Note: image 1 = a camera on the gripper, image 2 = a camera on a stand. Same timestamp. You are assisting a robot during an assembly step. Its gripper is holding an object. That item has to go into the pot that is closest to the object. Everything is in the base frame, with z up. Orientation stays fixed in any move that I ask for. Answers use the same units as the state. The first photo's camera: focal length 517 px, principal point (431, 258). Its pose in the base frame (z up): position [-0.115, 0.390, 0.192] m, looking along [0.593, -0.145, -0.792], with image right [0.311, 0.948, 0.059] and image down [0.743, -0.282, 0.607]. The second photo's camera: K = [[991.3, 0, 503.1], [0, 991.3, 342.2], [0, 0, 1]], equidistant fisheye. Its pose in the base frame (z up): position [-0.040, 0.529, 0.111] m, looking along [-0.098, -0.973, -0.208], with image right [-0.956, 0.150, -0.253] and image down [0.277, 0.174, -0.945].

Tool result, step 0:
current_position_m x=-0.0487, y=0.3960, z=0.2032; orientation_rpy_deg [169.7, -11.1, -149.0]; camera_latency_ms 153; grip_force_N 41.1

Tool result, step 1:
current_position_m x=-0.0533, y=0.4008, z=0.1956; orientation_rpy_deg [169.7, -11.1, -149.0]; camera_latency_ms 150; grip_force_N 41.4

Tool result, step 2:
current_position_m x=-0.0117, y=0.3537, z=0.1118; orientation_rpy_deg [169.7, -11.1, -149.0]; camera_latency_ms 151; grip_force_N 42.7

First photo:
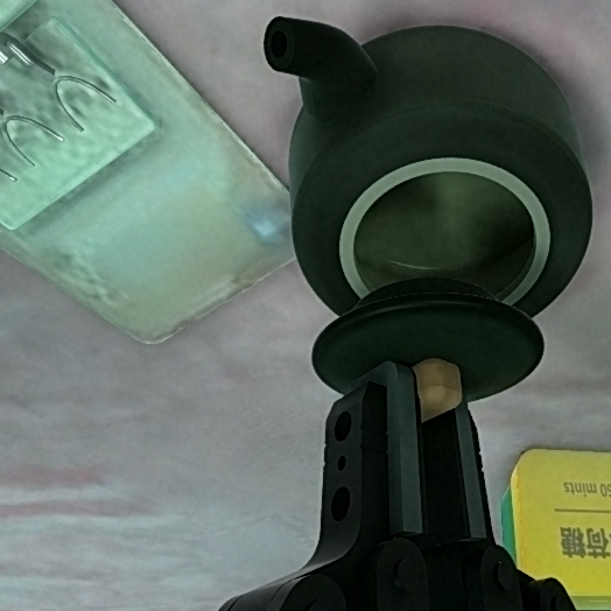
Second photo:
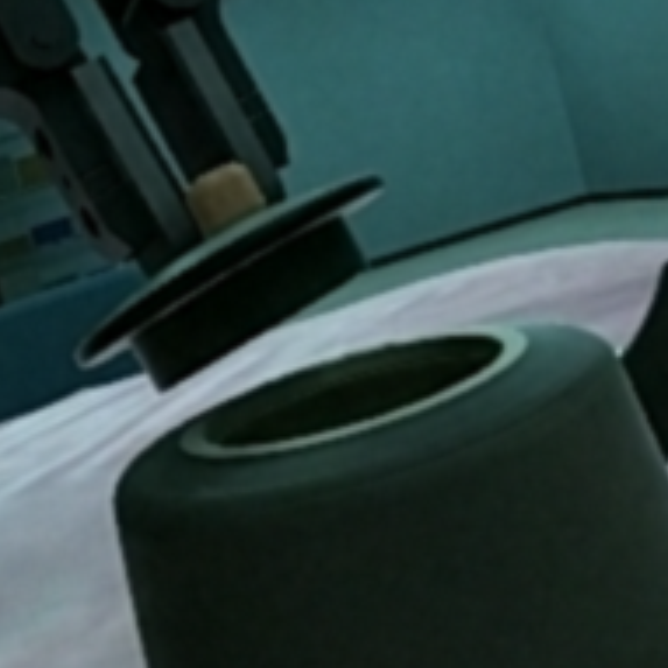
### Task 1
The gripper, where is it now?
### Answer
x=-0.0117, y=0.3537, z=0.1118
